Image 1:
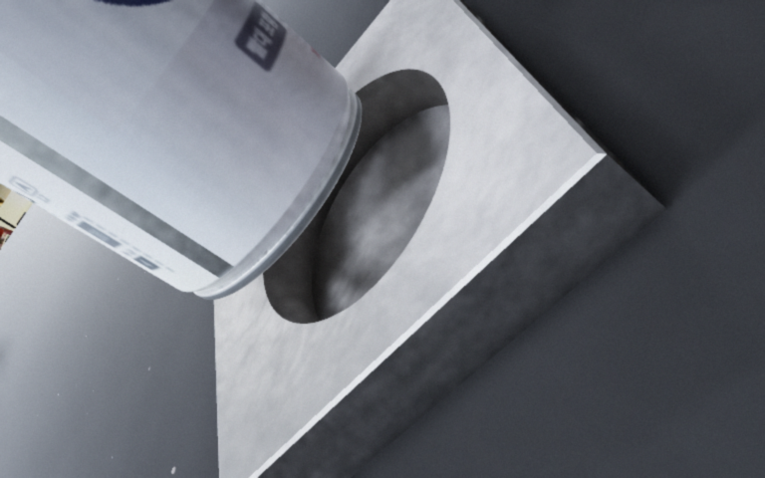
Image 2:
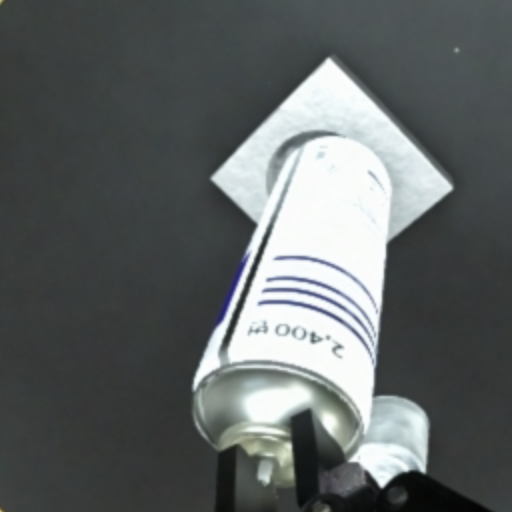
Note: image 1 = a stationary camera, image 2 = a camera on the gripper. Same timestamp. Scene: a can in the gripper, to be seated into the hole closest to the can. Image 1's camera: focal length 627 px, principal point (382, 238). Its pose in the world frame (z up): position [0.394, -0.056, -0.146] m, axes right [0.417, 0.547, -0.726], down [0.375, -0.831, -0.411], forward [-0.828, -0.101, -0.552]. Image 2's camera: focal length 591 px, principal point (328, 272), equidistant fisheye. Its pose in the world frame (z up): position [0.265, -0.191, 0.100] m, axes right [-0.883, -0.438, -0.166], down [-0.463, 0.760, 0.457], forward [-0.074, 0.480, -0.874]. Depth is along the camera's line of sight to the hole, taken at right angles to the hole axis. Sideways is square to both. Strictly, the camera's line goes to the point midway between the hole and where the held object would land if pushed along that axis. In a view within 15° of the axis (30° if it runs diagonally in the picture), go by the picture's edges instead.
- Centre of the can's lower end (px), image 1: (275, 191)
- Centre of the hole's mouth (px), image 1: (345, 190)
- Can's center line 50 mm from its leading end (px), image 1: (75, 42)
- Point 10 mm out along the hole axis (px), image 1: (310, 170)
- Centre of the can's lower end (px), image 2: (335, 184)
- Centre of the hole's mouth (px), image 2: (320, 185)
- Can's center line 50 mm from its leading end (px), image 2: (323, 232)
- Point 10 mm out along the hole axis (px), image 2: (317, 190)
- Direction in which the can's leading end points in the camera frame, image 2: [0.13, -0.59, 0.80]
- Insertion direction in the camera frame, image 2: [0.17, -0.46, 0.87]
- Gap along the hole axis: 11 mm
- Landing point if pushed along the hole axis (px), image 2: (338, 177)
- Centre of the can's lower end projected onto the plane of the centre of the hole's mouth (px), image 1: (313, 212)
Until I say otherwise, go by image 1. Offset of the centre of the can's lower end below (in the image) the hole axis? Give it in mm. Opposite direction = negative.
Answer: 8
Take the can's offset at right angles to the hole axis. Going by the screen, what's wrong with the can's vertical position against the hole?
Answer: It's low
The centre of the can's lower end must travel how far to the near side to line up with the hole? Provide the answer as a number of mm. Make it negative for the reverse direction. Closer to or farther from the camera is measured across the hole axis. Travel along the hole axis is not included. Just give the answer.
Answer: 8
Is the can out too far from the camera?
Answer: Yes
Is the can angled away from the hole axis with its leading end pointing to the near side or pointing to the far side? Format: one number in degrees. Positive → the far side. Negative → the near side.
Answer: -5
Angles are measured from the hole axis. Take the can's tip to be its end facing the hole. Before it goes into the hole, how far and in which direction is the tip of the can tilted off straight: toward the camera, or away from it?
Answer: 5° toward the camera
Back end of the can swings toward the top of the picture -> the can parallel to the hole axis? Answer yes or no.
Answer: No
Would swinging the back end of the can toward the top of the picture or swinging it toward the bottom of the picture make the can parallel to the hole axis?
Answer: Down
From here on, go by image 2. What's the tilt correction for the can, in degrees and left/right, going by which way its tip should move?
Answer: 6° right
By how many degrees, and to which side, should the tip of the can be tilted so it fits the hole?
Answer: 6° to the right
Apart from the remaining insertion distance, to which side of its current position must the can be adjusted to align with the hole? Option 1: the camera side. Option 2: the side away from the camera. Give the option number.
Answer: 2
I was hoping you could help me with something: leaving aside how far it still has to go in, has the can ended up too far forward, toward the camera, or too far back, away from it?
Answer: forward
